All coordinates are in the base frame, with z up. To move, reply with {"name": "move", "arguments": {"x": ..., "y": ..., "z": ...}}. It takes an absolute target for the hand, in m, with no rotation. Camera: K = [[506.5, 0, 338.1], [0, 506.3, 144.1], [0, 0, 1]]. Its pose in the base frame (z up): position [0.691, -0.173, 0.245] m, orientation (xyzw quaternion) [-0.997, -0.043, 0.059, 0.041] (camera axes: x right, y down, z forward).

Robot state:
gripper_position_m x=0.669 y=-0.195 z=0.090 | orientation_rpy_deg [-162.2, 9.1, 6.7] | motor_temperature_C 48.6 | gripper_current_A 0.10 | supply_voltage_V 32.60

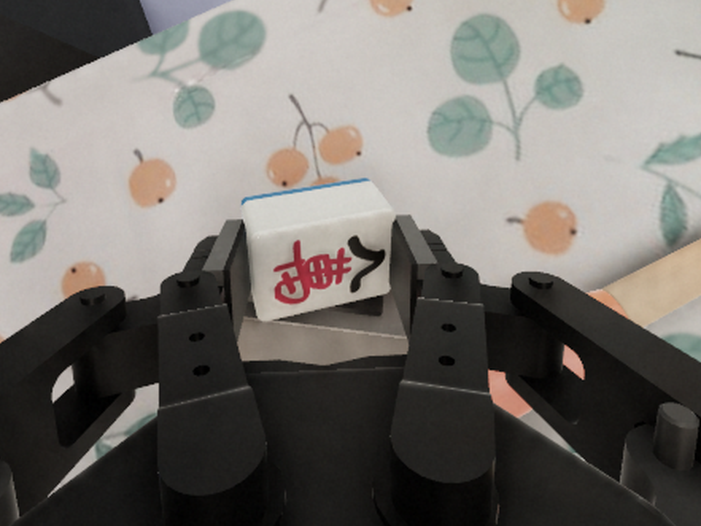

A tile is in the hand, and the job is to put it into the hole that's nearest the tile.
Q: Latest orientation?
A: [-162.2, 9.1, 6.7]
